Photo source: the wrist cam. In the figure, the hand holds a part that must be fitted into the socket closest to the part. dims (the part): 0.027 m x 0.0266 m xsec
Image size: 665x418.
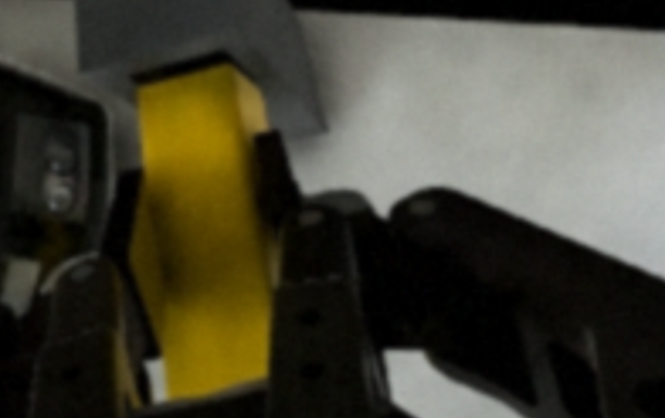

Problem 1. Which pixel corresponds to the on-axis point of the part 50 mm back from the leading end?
(232, 298)
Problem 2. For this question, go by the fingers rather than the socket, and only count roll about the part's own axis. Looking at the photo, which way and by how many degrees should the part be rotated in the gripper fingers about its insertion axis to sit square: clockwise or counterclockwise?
clockwise, 11°
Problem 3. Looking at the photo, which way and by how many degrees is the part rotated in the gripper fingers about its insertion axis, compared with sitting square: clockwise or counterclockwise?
counterclockwise, 11°
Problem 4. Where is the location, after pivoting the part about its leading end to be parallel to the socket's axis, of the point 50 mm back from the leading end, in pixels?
(232, 297)
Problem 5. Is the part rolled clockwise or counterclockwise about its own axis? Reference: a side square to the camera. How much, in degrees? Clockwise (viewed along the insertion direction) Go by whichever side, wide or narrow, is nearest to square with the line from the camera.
counterclockwise, 18°
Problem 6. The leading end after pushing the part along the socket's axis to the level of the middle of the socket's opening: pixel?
(199, 80)
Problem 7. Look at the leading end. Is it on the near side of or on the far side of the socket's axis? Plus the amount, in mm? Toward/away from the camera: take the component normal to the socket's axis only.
Can't tell exactly from this view: somewhere between 2.0 mm to the near side and 9.0 mm to the far side. I'd look again from closer, or from another side.
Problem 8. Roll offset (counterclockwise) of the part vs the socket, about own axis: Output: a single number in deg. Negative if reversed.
0
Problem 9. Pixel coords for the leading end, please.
(200, 88)
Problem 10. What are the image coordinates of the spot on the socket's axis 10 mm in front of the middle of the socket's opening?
(198, 115)
